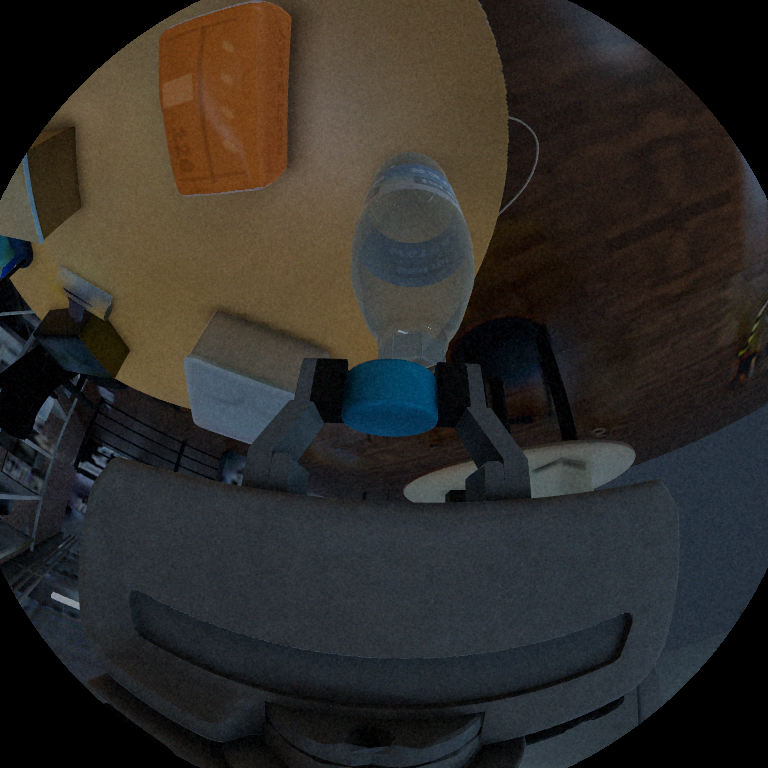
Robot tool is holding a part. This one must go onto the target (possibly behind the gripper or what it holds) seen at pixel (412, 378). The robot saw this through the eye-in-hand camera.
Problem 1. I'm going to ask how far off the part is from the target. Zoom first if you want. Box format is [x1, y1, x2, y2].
[260, 270, 460, 470]
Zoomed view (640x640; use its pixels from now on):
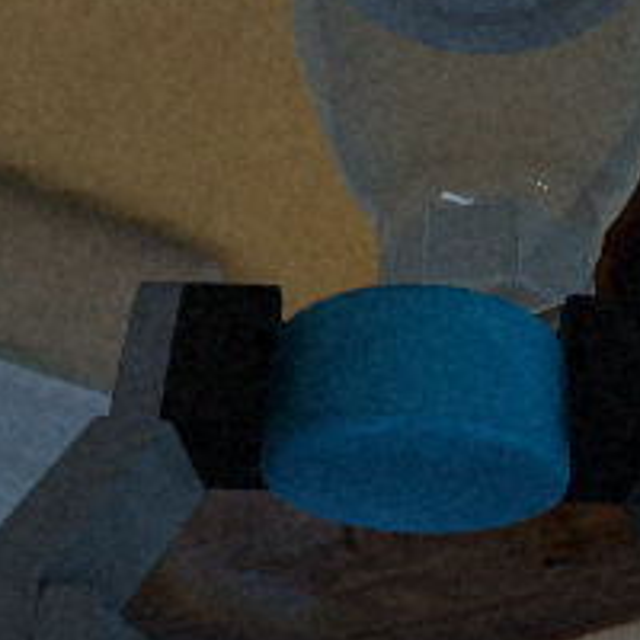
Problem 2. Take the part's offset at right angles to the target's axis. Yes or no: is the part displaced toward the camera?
Yes
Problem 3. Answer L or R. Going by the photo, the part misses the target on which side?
L
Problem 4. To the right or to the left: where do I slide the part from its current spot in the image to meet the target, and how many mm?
To the right, 7.4 mm
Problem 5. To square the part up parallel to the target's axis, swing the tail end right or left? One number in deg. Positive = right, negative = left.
-0.3
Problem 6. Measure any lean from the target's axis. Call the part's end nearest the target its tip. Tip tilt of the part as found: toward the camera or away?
As found, the tip is tilted 6.5° toward the camera.
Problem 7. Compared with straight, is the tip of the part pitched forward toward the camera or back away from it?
The tip is pitched forward toward the camera.
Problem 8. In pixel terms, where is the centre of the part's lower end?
(419, 357)
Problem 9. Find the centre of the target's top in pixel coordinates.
(488, 346)
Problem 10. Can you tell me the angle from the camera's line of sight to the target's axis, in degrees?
54.7 deg
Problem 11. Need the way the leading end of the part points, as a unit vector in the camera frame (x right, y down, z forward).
[0.05, -0.89, 0.46]
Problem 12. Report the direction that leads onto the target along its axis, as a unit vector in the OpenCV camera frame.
[0.06, -0.83, 0.56]
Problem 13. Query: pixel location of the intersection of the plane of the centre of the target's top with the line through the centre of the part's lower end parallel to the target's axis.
(421, 332)
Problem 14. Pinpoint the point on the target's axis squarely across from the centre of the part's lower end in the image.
(488, 371)
